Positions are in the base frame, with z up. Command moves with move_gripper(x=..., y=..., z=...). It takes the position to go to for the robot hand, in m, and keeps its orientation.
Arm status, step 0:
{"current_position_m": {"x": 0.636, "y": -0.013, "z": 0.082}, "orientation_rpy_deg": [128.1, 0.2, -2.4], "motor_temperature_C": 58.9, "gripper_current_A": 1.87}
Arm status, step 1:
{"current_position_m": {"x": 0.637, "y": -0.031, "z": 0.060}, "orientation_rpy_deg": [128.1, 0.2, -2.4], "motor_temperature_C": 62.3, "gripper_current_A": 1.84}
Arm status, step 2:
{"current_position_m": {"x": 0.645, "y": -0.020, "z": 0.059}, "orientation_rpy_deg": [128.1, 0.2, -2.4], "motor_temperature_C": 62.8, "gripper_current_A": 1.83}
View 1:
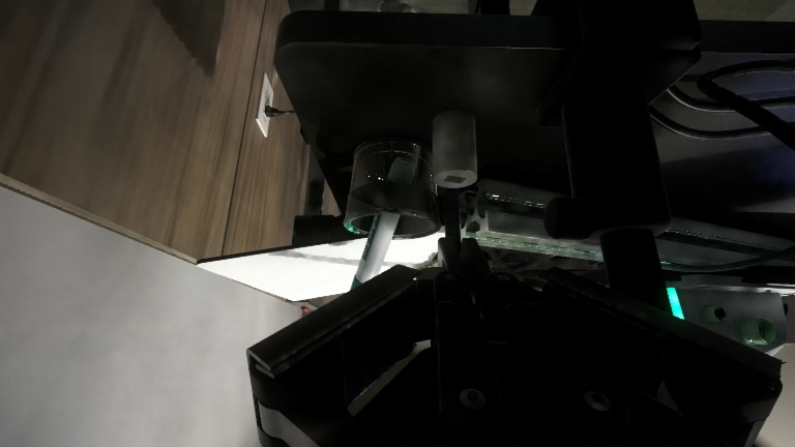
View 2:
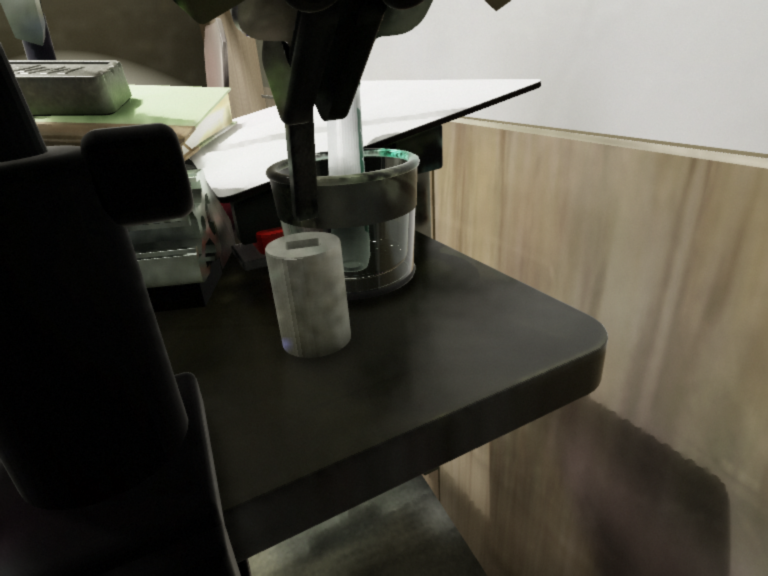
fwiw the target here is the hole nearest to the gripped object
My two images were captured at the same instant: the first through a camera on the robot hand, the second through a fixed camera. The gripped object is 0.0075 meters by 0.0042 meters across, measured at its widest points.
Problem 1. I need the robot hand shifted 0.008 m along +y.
move_gripper(x=0.645, y=-0.012, z=0.059)

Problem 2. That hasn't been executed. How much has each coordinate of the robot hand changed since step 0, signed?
{"x": 0.009, "y": -0.007, "z": -0.023}
